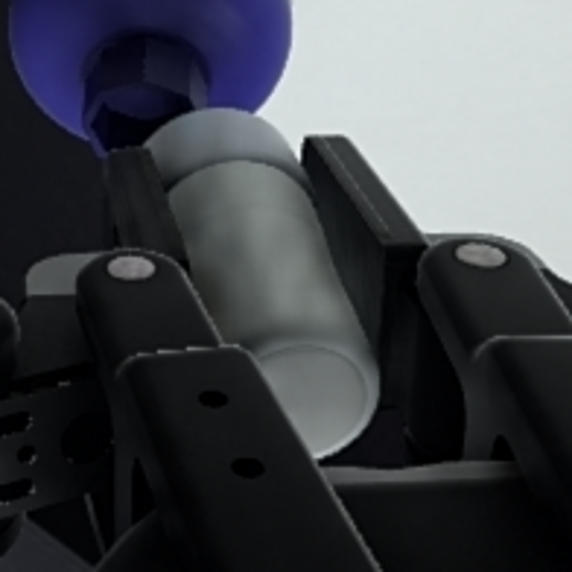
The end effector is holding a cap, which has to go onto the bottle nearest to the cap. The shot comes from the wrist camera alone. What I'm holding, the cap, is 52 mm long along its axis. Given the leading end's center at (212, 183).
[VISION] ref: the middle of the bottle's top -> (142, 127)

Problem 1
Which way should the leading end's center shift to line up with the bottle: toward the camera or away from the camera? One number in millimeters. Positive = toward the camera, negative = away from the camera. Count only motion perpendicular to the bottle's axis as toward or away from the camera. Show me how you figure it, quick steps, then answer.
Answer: Leading end at (212, 183), bottle at (142, 127)
Gap along the axis ≈ 15.4 mm
Pushed straight on, it lands at (212, 113)
Its miss has a component of 15.9 px toward the camera
Scale that way ≈ 4.64 px/mm
Offset = 15.9 / 4.64 = 3.4 mm
Final answer: -3.4
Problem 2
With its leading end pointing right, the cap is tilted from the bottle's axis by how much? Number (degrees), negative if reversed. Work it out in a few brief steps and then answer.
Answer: Leading end at (212, 183)
50 mm back along its center line: (294, 395)
If it were straight, that would be at (212, 487)
The difference has a component of 74.3 px right
At about 8.99 px/mm, that's 74.3 / 8.99 = 8.3 mm
Its back end leans asin(8.3 / 50) = 10° that way, so its leading end points left
Final answer: -10
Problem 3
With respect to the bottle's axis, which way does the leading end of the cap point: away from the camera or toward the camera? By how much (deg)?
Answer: 18° away
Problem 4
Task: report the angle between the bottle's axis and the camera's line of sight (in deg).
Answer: 43
